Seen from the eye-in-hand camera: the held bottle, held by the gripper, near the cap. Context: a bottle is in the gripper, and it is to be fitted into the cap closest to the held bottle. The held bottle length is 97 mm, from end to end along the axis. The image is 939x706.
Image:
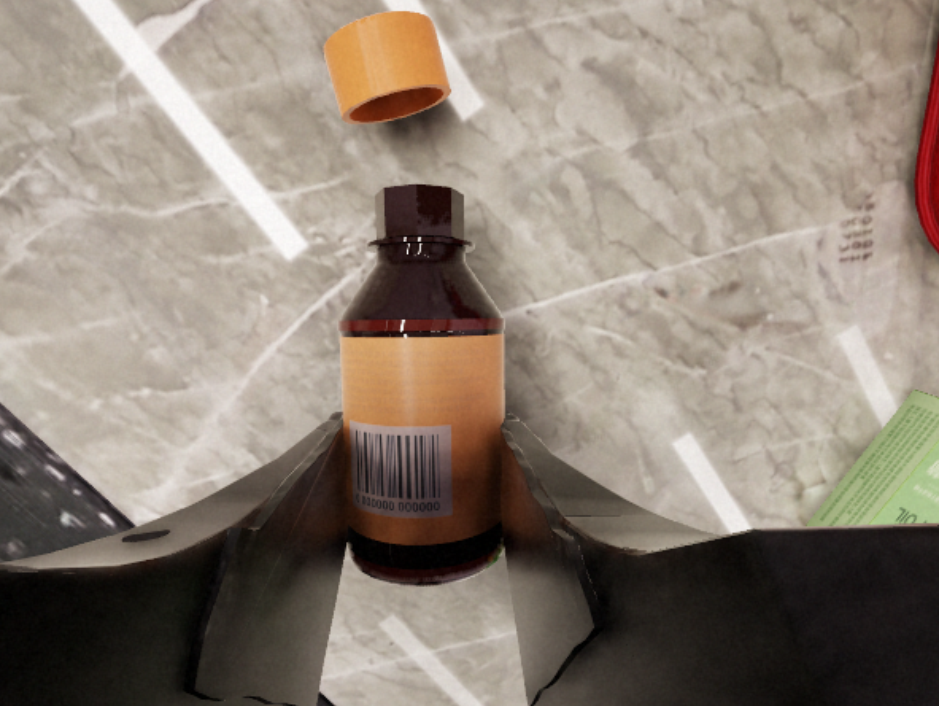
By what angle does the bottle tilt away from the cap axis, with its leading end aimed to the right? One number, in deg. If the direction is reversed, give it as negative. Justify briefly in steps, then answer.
Leading end at [419, 194]
50 mm back along its center line: [423, 384]
If it were straight, that would be at [466, 372]
The difference has a component of 43.3 px to the left
At about 3.57 px/mm, that's 43.3 / 3.57 = 12.1 mm
Its tail end leans asin(12.1 / 50) = 14° that way, so its leading end points to the right
Answer: 14
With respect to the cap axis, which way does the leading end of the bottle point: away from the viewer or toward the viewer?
Away
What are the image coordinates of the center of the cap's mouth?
[396, 105]
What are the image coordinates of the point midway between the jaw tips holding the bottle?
[424, 397]
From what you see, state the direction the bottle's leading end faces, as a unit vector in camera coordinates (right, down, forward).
[-0.01, -0.99, -0.11]
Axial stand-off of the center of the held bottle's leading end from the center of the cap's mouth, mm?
21.7 mm
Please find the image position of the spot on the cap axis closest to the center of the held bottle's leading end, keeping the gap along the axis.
[420, 194]
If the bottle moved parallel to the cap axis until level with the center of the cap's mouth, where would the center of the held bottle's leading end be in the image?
[395, 104]
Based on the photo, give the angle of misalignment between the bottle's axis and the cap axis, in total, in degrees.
17
